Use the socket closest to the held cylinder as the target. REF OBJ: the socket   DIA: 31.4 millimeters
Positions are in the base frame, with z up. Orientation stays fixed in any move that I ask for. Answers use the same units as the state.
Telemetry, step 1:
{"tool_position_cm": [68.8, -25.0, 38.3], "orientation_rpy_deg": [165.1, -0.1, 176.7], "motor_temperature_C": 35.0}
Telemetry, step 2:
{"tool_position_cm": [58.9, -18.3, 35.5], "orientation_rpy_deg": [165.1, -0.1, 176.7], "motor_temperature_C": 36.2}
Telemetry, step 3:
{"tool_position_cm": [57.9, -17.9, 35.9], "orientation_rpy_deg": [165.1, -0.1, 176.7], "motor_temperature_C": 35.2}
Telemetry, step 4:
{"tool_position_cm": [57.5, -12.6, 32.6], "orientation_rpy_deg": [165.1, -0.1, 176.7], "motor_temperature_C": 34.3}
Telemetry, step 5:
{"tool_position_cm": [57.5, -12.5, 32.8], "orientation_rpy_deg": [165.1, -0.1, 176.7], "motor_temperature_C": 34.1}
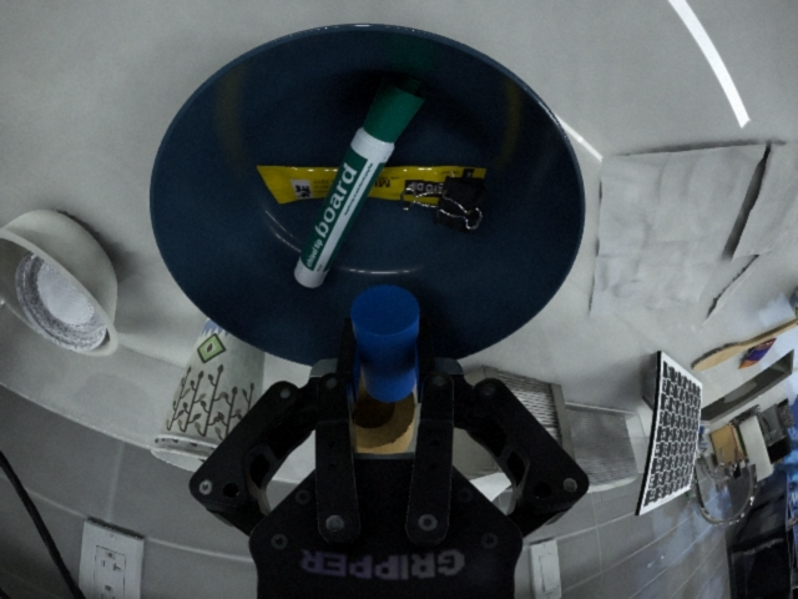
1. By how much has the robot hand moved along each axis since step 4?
[0.0, 0.1, 0.2]
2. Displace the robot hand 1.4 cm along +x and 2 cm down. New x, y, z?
[58.9, -12.5, 30.8]
